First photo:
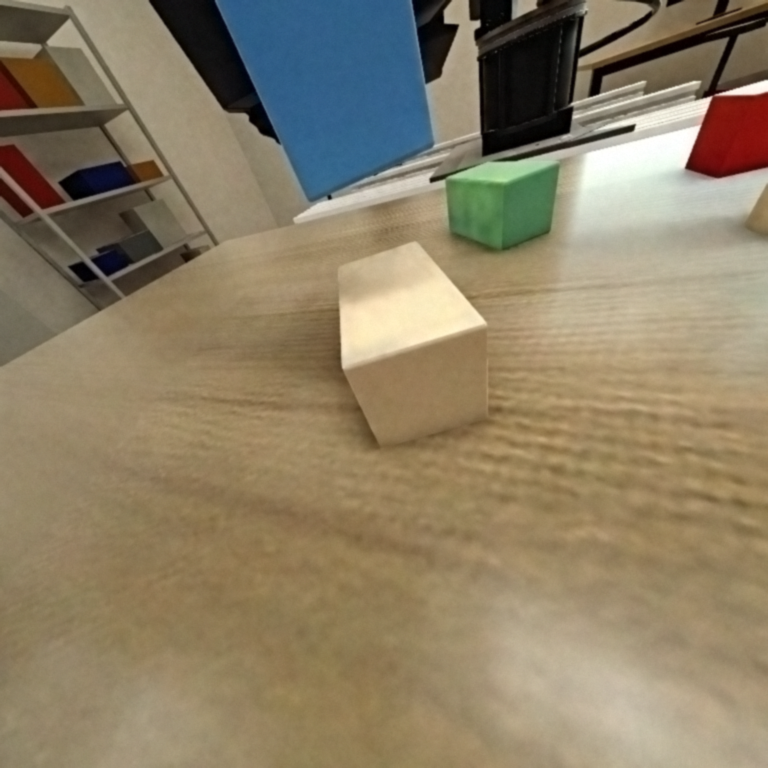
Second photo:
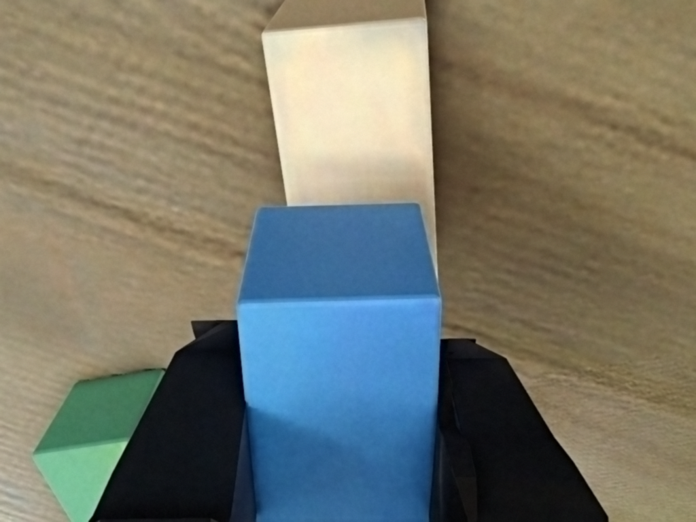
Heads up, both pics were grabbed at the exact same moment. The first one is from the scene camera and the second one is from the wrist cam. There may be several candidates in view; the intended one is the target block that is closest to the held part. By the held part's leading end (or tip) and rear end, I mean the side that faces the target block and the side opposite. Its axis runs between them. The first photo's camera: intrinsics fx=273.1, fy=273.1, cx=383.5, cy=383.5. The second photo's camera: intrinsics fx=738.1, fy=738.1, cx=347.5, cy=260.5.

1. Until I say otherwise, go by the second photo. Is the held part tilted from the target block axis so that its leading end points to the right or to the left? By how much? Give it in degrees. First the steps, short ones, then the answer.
Leading end at [344, 347]
20 mm back along its center line: [345, 423]
If it were straight, that would be at [334, 423]
The difference has a component of 10.1 px to the right
At about 6.33 px/mm, that's 10.1 / 6.33 = 1.6 mm
Its rear end leans asin(1.6 / 20) = 5° that way, so its leading end points to the left
=> left, 5°

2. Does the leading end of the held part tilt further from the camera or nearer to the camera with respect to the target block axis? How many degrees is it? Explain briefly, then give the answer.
Leading end at [344, 347]
20 mm back along its center line: [345, 423]
If it were straight, that would be at [334, 423]
The difference has a component of 1.3 px nearer to the camera
At about 4.75 px/mm, that's 1.3 / 4.75 = 0.3 mm
Its rear end leans asin(0.3 / 20) = 1° that way, so its leading end points further from the camera
=> further, 1°

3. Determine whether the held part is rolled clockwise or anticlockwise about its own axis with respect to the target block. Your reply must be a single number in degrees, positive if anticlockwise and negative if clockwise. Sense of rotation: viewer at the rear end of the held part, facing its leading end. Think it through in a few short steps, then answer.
Across its leading end, its midline runs from [266, 347] to [421, 346]
Matched to the target block, that would run from [267, 353] to [421, 340]
So it's rolled about 5° clockwise
=> -5

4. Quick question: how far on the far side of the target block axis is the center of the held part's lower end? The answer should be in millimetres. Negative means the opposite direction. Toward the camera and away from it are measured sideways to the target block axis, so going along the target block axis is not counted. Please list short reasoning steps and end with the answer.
The second photo: leading end at [344, 347], target block at [357, 181]
The first photo: leading end at [365, 165], target block at [389, 285]
Let g be the gap along the axis, d the offset away from the second photo's camera, and s the offset to the right in the second photo
s ≈ 1.5 mm
In the second photo it looks 29.9 mm out along the axis: 0.41 g + 0.91 d - 0.01 s = 29.9
In the first photo it looks 31.2 mm out along the axis: 0.92 g + 0.38 d + 0.06 s = 31.2
Solving: g = 24.9 mm, d = 21.7 mm
=> 21.7
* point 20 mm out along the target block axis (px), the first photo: [367, 201]
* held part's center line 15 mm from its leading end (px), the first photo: [341, 88]
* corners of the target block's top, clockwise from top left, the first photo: [336, 265], [417, 239], [491, 321], [339, 367]
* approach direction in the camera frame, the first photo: [0.25, 0.70, 0.66]
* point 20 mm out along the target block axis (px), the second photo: [350, 228]
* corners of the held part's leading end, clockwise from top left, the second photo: [255, 202], [430, 201], [414, 463], [274, 464]
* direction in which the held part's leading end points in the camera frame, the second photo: [-0.01, -0.50, 0.87]
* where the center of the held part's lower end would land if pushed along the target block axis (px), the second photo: [352, 276]
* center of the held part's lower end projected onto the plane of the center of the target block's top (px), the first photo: [388, 257]
